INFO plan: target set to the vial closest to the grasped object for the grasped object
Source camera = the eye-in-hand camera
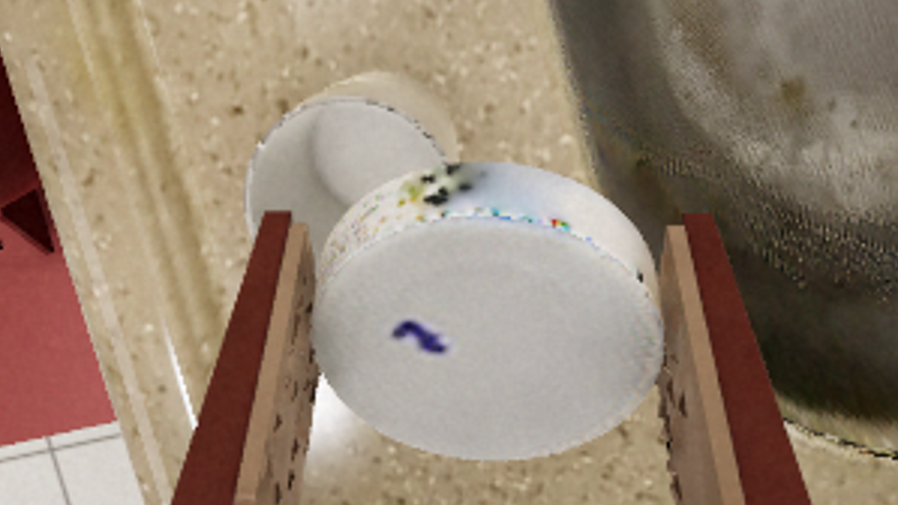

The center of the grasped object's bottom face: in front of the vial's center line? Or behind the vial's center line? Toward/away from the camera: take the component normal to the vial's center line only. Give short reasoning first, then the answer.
Leading end at [484, 291], vial at [349, 203]
Gap along the axis ≈ 53.1 mm
Pushed straight on, it lands at [490, 189]
Its miss has a component of 56.7 px toward the viewer
Scale that way ≈ 5.49 px/mm
Offset = 56.7 / 5.49 = 10.3 mm
Answer: in front

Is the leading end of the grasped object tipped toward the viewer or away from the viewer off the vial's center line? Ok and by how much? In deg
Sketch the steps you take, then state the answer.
Leading end at [484, 291]
10 mm back along its center line: [484, 351]
If it were straight, that would be at [483, 319]
The difference has a component of 32.6 px away from the viewer
At about 8.0 px/mm, that's 32.6 / 8.0 = 4.1 mm
Its rear end leans asin(4.1 / 10) = 24° that way, so its leading end points toward the viewer
Answer: 24° toward

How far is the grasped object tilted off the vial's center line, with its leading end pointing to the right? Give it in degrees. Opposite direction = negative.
-8

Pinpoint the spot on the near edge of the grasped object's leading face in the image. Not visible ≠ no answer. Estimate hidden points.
[543, 167]

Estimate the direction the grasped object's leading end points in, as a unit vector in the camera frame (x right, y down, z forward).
[0.09, -0.54, 0.84]
